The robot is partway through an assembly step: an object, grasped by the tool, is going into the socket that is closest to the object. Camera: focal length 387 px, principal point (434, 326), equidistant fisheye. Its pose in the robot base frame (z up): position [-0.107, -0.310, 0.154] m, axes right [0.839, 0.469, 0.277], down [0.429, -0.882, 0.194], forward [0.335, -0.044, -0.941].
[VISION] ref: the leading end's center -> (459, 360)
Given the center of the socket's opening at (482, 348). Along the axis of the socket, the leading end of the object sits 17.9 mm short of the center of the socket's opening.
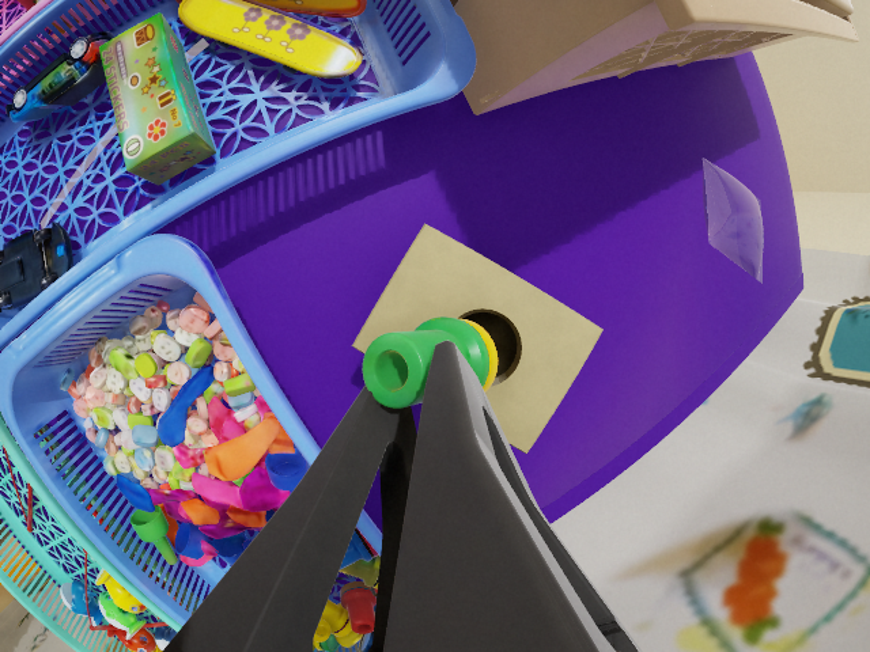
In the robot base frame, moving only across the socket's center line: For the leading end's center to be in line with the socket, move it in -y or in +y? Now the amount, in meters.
0.0053 m +y
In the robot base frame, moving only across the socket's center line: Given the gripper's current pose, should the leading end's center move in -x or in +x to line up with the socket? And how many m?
0.0038 m +x
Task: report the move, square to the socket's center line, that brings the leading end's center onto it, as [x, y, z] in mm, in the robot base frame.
[3.8, 5.3, 1.9]
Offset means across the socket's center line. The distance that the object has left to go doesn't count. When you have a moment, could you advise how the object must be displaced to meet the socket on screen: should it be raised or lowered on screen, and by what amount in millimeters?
Raised, 2.6 mm
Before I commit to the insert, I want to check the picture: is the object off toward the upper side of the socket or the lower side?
It's off toward the lower side in the picture.
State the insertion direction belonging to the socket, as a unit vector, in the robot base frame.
[0.45, 0.00, -0.89]
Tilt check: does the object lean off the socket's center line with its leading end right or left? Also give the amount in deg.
22° right
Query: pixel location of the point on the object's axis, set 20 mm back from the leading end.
(420, 366)
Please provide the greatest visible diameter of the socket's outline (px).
79
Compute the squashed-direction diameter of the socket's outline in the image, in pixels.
78
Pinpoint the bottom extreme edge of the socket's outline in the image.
(482, 387)
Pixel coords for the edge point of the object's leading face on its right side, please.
(498, 362)
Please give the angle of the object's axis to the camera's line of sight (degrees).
26
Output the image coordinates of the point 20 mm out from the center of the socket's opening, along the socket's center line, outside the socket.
(482, 351)
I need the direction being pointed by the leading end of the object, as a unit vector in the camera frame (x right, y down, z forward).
[0.49, 0.01, 0.87]
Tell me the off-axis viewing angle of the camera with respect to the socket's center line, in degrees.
2
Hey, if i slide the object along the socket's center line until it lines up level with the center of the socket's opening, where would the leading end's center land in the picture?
(462, 356)
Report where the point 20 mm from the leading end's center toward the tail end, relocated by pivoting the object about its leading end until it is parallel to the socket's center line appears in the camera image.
(452, 367)
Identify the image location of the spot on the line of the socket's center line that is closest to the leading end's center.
(482, 350)
